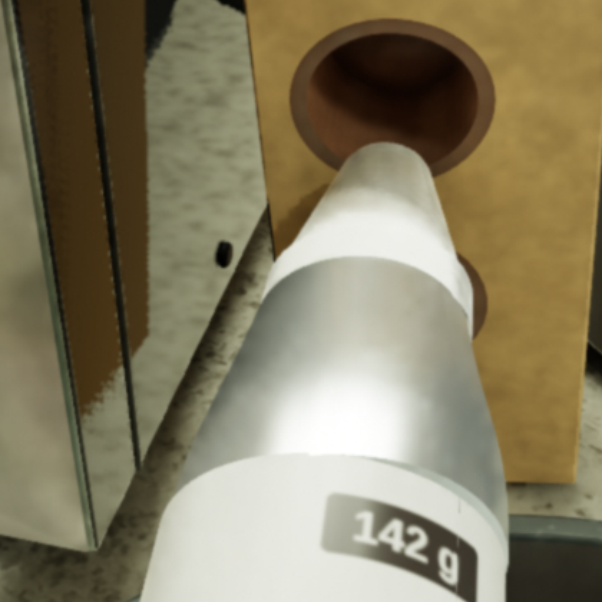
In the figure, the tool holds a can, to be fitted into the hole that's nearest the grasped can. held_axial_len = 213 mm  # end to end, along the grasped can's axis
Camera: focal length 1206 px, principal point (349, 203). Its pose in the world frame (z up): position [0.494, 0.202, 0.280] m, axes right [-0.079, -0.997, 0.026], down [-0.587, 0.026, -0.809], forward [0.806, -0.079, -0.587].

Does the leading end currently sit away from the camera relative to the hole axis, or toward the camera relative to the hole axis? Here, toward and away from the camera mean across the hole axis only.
away
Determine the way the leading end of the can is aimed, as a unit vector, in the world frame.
[0.98, -0.18, 0.10]
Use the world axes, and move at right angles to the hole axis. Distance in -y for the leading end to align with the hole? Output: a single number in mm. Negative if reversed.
0
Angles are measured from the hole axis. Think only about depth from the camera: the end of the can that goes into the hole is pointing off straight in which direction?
Toward the camera
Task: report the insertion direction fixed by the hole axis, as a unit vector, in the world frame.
[0.99, -0.16, 0.00]
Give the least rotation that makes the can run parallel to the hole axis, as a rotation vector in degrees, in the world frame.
[1, 6, 1]
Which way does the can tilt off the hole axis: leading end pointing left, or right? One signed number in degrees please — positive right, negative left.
1
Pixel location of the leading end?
(387, 169)
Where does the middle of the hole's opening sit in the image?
(391, 103)
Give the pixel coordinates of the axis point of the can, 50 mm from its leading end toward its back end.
(365, 346)
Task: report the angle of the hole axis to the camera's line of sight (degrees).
31°
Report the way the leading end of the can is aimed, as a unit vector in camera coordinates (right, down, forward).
[0.10, -0.66, 0.74]
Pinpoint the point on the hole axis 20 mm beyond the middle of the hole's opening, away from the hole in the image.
(386, 156)
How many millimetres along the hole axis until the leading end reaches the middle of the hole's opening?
9 mm
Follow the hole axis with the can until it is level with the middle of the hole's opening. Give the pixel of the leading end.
(390, 145)
